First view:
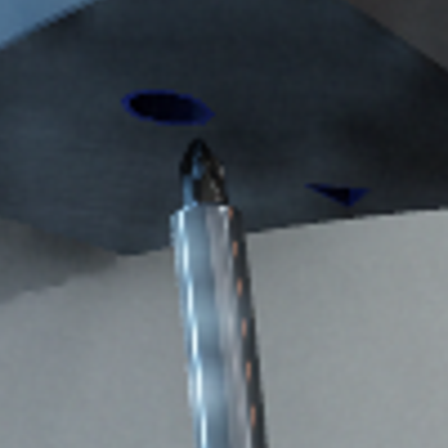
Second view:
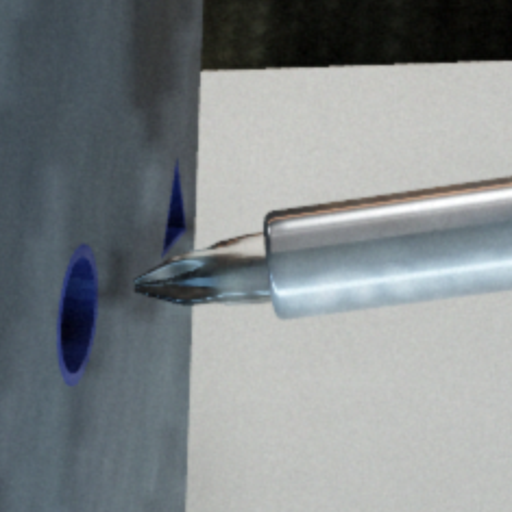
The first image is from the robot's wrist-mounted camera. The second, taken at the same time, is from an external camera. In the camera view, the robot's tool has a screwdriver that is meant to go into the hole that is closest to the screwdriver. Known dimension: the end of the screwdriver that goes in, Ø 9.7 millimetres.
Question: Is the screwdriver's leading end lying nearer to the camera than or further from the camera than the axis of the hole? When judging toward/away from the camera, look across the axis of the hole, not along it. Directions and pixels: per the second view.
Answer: further

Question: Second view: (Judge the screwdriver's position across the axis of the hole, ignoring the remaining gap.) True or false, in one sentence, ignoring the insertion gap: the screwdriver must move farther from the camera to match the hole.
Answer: False, it must not move farther from the camera.

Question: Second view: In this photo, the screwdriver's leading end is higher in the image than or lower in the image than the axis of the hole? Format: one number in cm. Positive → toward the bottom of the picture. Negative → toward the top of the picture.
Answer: -0.31

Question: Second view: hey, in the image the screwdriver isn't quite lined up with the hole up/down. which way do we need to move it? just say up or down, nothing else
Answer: down

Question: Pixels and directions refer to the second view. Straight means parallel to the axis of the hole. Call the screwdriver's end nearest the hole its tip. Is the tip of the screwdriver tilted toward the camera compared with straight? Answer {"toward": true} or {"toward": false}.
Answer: {"toward": true}

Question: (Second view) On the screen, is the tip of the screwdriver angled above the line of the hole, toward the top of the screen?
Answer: No

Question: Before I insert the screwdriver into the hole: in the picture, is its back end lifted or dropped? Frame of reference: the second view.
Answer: Lifted
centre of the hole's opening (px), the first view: [167, 108]
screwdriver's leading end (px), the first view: [197, 139]
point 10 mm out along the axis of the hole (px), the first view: [156, 168]
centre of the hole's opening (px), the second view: [78, 315]
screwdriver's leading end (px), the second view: [134, 285]
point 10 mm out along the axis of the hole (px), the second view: [188, 326]
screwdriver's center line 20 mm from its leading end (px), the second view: [360, 254]
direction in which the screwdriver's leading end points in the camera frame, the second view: [-0.97, 0.10, 0.22]
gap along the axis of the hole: 0.38 cm
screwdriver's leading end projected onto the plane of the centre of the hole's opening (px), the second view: [93, 282]
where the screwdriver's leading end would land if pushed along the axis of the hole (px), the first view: [201, 117]
